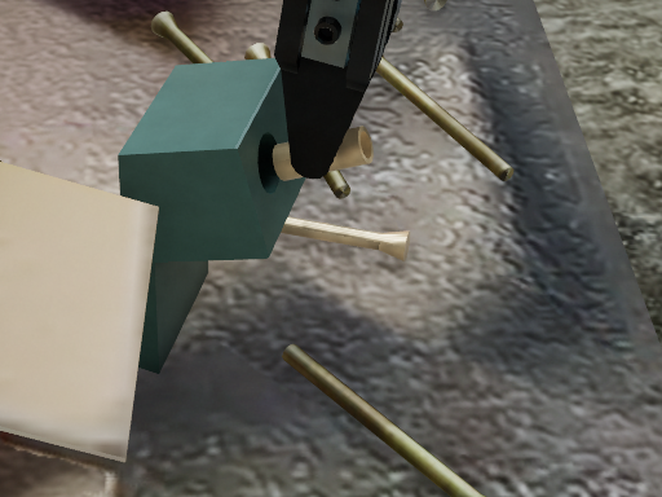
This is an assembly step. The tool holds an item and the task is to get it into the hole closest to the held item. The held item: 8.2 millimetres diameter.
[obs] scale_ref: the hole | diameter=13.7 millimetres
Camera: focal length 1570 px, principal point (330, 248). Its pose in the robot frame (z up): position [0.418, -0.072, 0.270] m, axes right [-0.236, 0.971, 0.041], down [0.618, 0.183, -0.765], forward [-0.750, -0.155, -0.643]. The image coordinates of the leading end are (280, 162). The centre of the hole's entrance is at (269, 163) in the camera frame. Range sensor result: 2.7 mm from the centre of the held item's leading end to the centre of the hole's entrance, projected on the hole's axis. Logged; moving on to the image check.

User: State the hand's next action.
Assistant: Swing the item's rear end 8° toward the bottom of the picture and 3° to the far side, pivoting on its leading end. Then slide it straight in.

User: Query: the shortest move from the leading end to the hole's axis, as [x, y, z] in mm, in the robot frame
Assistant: [0.2, 0.0, 0.1]

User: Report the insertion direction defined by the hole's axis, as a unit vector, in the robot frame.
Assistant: [0.00, -0.96, -0.27]

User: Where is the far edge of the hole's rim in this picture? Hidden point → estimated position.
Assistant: (280, 162)

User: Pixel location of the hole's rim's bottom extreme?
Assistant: (270, 194)

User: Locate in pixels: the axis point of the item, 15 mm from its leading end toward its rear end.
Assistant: (342, 149)

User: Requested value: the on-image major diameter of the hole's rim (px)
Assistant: 61

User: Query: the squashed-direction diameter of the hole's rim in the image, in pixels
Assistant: 22

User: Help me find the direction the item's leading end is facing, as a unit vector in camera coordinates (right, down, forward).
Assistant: [-0.91, 0.17, 0.38]

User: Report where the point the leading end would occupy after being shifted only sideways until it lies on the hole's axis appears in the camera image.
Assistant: (280, 162)

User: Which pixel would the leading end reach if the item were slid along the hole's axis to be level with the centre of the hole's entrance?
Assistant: (269, 163)
